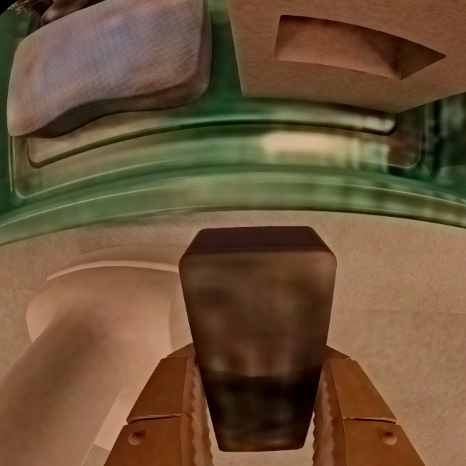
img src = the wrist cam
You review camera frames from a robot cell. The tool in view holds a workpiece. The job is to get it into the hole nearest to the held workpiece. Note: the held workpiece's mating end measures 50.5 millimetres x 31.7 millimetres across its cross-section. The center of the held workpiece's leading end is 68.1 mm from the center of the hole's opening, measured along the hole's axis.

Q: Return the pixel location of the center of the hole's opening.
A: (355, 50)

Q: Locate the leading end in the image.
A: (256, 237)

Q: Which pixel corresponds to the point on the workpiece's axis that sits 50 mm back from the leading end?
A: (258, 347)

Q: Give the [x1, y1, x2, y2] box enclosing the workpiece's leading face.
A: [178, 225, 336, 256]

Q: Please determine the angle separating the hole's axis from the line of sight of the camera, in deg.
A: 61 deg

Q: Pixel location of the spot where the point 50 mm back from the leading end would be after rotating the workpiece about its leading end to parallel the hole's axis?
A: (256, 353)

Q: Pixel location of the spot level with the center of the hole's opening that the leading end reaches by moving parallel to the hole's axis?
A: (256, 51)

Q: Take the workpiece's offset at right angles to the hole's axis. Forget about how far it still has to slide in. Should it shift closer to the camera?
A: Yes

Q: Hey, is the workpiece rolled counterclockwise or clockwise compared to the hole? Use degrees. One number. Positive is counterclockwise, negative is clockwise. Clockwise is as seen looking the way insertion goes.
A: -1

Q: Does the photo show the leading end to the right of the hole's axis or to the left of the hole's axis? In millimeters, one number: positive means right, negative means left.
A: -32.6

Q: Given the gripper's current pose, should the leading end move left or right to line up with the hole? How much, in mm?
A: Right, 32.6 mm

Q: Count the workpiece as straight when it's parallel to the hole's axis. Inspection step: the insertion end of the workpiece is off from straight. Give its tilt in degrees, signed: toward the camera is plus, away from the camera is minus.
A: 5°

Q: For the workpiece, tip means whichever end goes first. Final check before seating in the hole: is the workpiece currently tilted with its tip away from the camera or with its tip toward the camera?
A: It is tilted with its tip 5° toward the camera.
